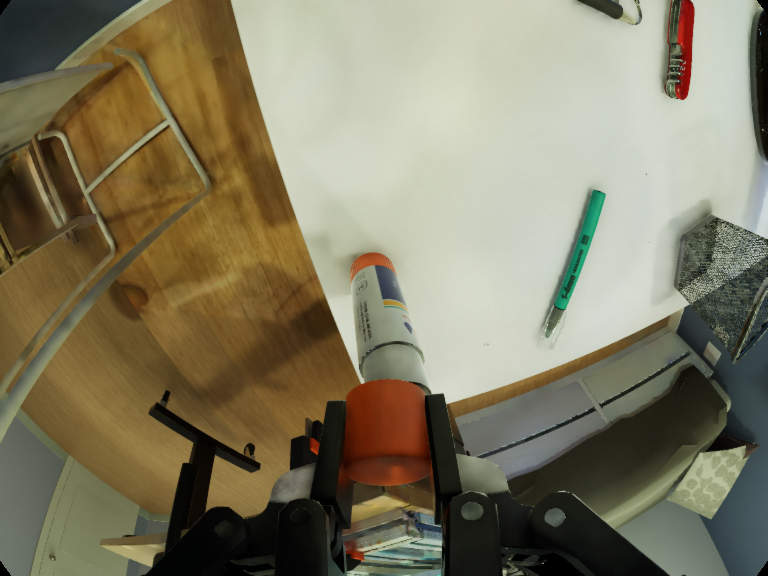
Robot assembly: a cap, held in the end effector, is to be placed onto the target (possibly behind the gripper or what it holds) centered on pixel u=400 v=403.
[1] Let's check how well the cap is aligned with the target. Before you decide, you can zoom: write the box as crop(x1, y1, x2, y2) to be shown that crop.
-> crop(280, 310, 460, 490)
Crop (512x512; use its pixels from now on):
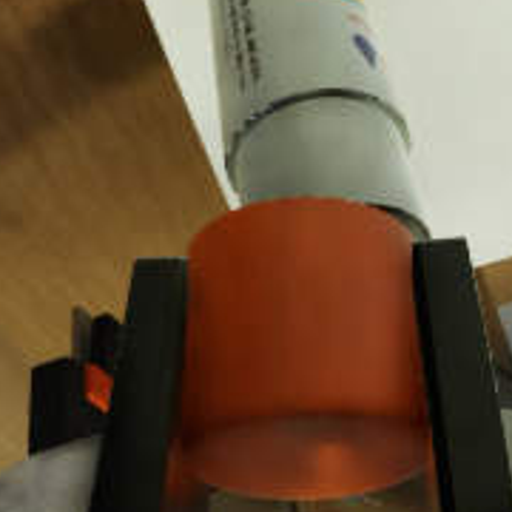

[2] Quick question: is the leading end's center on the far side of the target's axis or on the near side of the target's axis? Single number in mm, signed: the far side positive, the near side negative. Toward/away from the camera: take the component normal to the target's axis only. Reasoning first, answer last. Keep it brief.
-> Leading end at (302, 264), target at (342, 264)
Gap along the axis ≈ 5.3 mm
Pushed straight on, it lands at (296, 230)
Its miss has a component of 41.9 px to the near side
Scale that way ≈ 4.85 px/mm
Offset = 41.9 / 4.85 = 8.6 mm
Answer: -8.6

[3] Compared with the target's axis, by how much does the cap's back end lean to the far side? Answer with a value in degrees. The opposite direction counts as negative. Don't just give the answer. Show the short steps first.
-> If it were straight, the cap would be seen about 53° from end-on
It's seen about 57° from end-on
Its back end leans 57 - 53 = 4° to the far side, so its leading end points to the near side
Answer: 4

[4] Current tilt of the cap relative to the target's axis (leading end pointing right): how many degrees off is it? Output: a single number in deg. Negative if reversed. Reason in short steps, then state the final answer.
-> Leading end at (302, 264)
20 mm back along its center line: (308, 418)
If it were straight, that would be at (329, 410)
The difference has a component of 22.0 px left
At about 9.62 px/mm, that's 22.0 / 9.62 = 2.3 mm
Its back end leans asin(2.3 / 20) = 7° that way, so its leading end points right
Answer: 7
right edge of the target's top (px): (433, 245)
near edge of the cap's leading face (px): (285, 195)
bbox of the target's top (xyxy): [248, 203, 432, 316]
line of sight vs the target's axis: 53 degrees
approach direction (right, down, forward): [-0.13, -0.53, 0.84]
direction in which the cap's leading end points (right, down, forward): [-0.03, -0.59, 0.80]
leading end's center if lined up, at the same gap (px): (349, 296)
